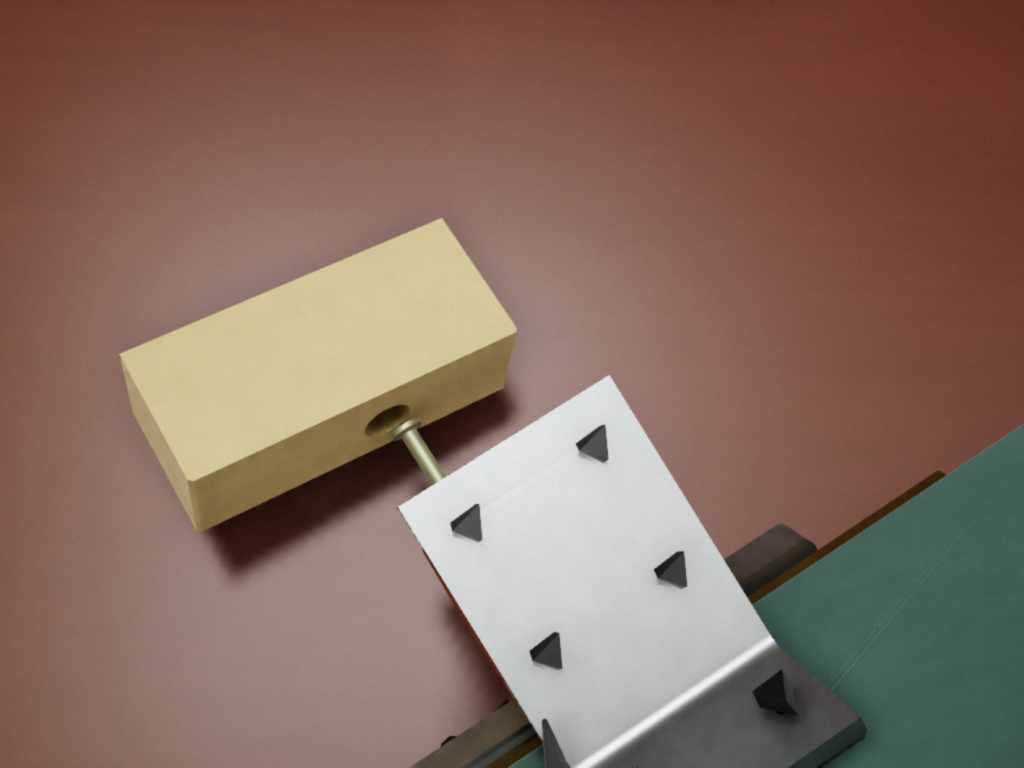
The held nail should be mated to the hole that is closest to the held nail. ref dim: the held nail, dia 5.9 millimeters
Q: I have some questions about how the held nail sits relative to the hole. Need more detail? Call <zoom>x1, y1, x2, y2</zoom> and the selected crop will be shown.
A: <zoom>330, 380, 470, 520</zoom>
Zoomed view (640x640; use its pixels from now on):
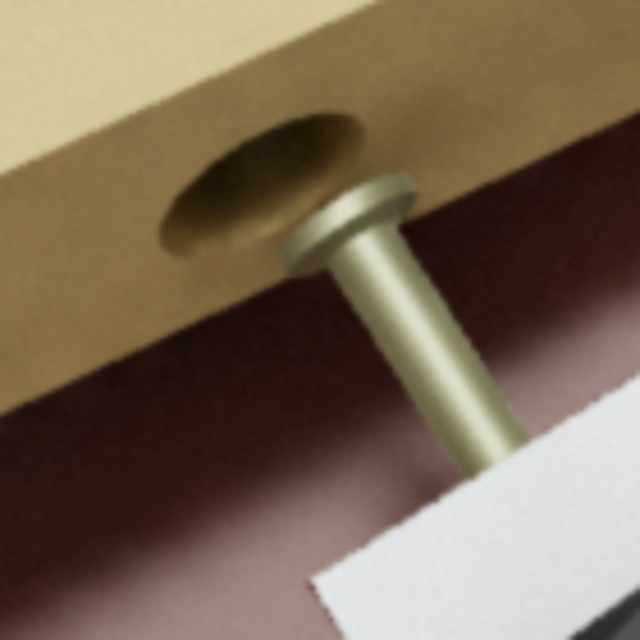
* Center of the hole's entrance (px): (262, 186)
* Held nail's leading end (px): (341, 215)
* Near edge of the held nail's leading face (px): (333, 202)
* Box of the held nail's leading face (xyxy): [275, 172, 407, 258]
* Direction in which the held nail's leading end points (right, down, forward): [-0.54, -0.82, 0.18]
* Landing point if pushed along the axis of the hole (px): (316, 175)

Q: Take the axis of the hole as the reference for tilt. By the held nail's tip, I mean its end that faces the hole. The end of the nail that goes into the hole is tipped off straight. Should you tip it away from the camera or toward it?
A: away

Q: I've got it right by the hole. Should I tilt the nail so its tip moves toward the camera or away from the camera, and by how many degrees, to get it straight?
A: Tip away from the camera, 11.1°

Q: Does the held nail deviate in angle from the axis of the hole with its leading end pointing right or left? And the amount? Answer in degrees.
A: 0.8° left

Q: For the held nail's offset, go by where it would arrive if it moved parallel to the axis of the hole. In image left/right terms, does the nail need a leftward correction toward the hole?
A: Yes

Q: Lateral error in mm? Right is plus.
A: 2 mm

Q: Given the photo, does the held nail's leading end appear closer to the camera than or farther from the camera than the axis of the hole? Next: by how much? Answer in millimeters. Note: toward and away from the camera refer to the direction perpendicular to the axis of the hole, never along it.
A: 2 mm farther

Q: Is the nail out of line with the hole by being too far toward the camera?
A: No
